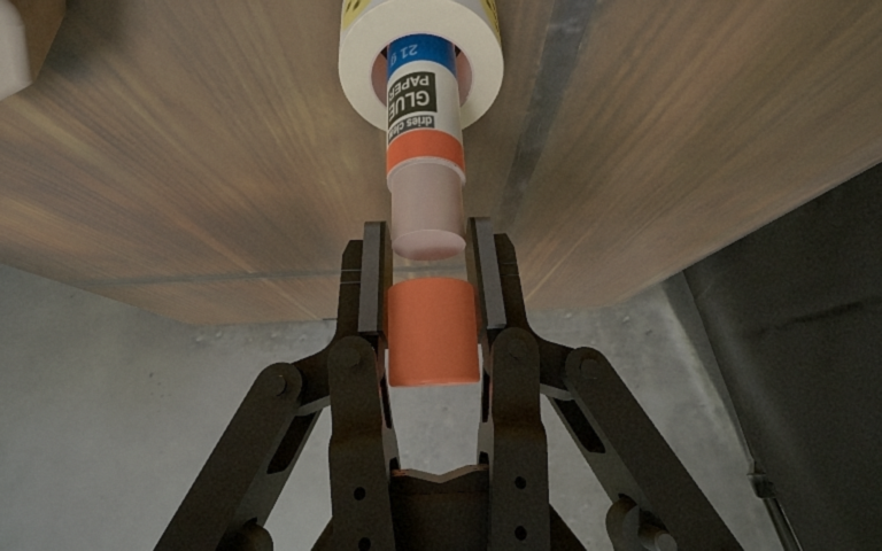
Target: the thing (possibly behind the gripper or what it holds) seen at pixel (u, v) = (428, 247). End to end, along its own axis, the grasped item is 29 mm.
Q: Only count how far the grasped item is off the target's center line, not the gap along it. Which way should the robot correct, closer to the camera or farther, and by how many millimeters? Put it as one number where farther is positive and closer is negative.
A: -3 mm

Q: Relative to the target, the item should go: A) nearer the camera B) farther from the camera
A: A

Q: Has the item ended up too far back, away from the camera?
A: Yes
